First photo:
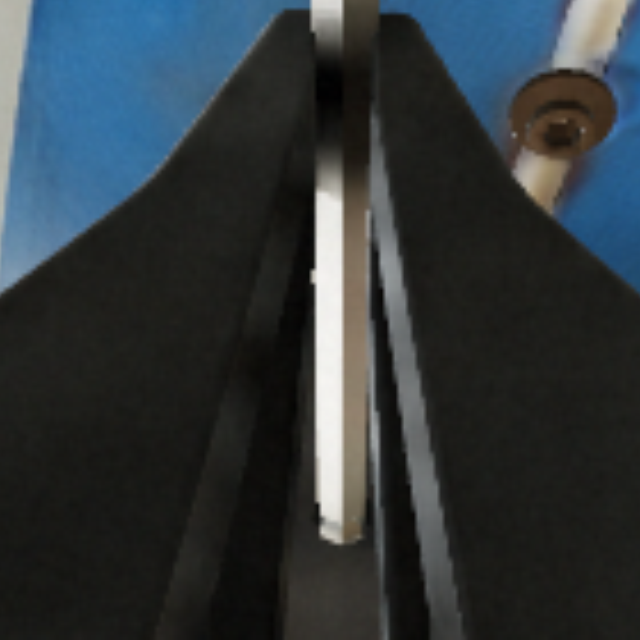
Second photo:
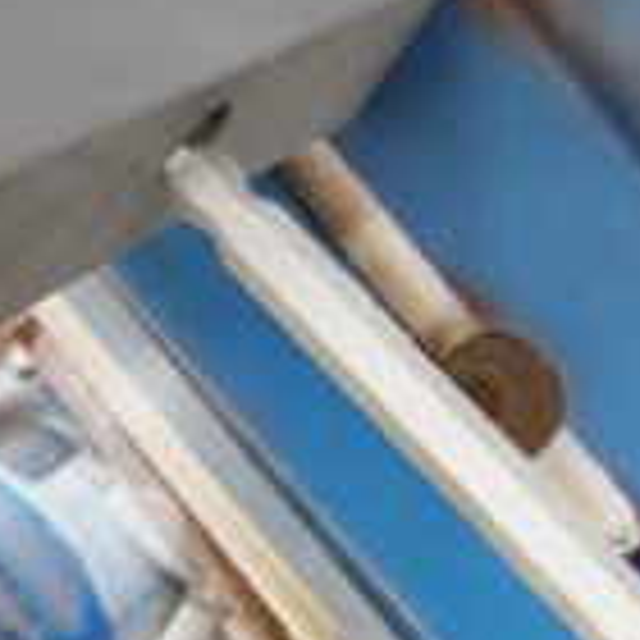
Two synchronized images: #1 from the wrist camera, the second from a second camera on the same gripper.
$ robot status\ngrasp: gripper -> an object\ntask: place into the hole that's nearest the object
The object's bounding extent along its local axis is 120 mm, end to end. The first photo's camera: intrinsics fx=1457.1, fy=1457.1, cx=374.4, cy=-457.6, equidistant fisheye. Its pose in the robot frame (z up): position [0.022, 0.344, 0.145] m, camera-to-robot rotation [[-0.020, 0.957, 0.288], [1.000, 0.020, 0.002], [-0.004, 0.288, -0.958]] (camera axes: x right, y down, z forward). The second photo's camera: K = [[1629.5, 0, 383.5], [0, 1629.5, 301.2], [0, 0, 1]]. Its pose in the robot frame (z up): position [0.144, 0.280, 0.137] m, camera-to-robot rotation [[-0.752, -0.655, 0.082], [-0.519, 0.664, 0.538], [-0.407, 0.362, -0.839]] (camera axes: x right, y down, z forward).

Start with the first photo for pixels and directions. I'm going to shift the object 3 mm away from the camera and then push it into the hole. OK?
No. Swing the object's rear end 9° away from the camera, pivoting on its leading end. Then make that move, and slide it straight in.
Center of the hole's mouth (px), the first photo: [342, 511]
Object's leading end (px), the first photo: [342, 531]
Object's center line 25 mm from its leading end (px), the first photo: [342, 430]
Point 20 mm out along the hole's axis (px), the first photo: [343, 410]
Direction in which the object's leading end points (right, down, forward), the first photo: [-0.02, 0.90, 0.43]
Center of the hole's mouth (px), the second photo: [199, 140]
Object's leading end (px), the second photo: [179, 159]
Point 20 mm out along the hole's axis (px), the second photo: [408, 322]
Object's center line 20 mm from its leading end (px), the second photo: [374, 361]
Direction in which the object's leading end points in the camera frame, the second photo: [-0.68, -0.70, 0.21]
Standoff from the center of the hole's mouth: 1 mm
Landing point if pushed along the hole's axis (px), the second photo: [173, 154]
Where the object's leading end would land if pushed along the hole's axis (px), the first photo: [342, 534]
